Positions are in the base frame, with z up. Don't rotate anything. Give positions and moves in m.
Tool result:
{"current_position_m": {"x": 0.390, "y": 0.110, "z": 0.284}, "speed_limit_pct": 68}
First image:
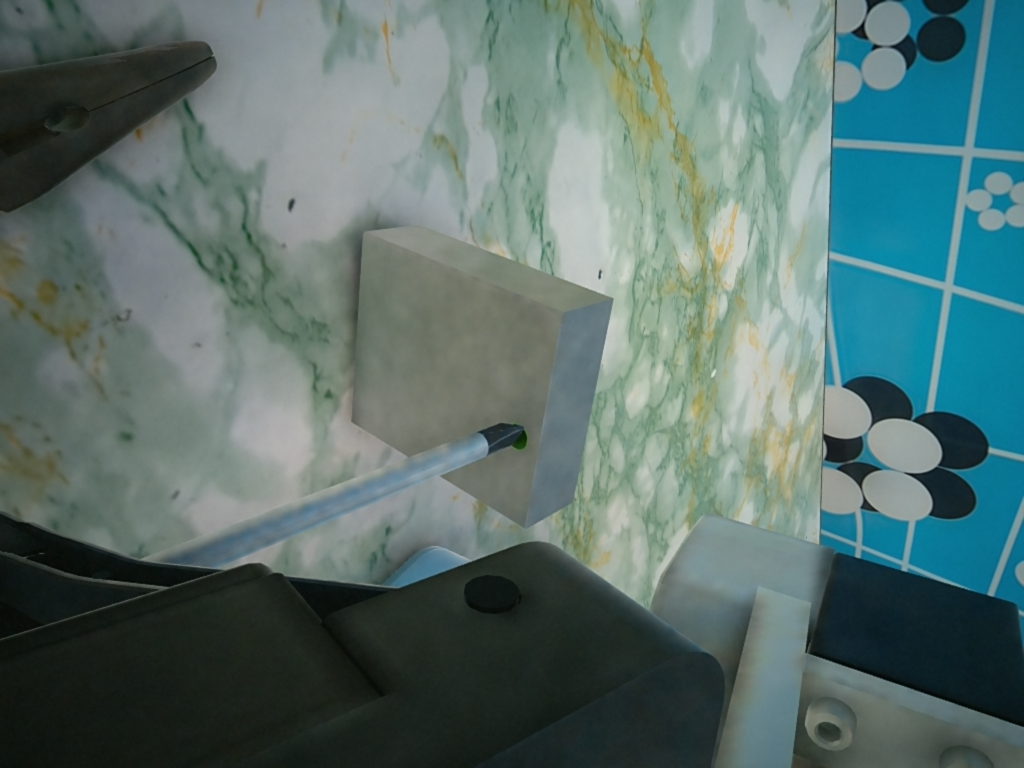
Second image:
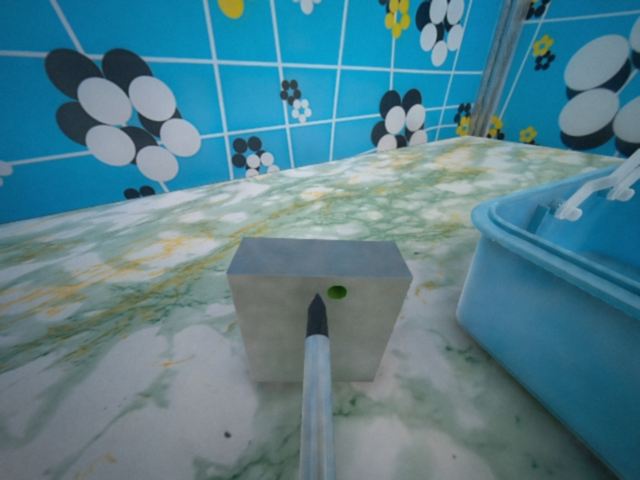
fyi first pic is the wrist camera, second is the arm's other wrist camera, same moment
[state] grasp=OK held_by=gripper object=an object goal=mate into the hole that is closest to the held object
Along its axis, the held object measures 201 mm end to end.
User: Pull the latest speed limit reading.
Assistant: 68%
